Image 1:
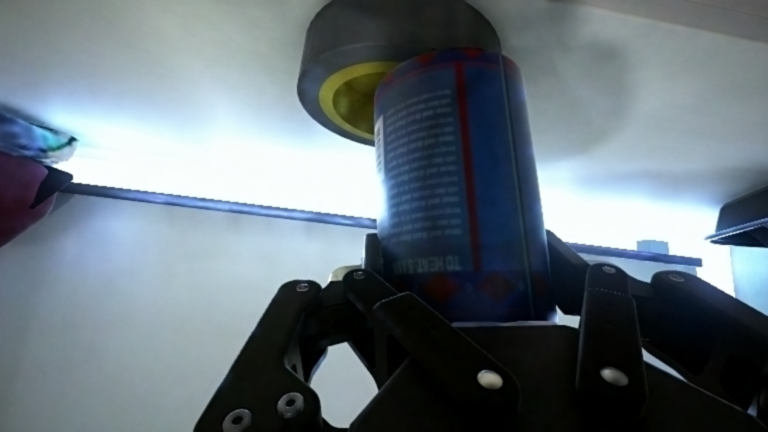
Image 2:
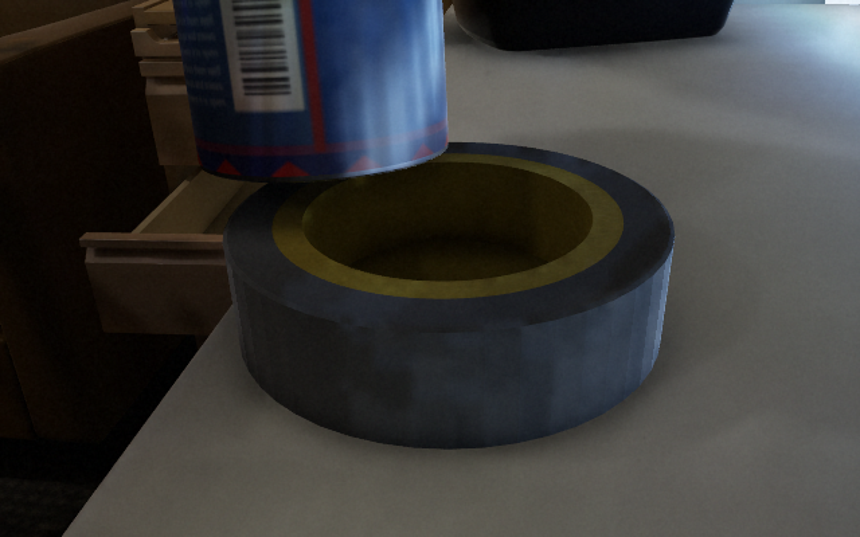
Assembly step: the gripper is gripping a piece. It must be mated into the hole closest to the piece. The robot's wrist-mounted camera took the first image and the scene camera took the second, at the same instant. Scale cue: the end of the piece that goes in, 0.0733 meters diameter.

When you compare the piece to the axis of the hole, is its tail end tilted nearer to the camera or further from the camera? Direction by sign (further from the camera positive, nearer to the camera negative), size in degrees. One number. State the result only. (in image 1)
-1.3
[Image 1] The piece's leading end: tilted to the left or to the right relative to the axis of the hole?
Left
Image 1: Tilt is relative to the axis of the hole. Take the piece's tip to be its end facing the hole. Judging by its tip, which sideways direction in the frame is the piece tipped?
Left
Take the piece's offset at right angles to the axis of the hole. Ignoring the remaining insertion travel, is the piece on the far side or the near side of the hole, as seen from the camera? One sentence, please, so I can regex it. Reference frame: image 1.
It is on the near side.
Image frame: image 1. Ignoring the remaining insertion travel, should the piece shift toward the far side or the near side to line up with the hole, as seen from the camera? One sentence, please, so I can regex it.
It should shift toward the far side.
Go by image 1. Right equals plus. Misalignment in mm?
27 mm
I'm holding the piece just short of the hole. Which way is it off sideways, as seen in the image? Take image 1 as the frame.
Right.
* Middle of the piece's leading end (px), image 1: [446, 97]
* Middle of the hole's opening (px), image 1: [396, 111]
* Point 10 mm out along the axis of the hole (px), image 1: [395, 126]
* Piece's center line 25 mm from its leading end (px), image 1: [449, 142]
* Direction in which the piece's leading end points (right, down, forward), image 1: [-0.03, -0.97, 0.24]
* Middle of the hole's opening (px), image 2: [446, 211]
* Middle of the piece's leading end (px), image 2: [326, 153]
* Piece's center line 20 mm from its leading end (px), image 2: [319, 85]
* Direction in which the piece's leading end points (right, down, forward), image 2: [0.05, 0.94, 0.35]
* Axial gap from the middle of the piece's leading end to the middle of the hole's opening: 9 mm
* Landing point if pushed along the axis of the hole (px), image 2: [328, 181]
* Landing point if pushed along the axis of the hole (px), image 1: [447, 81]
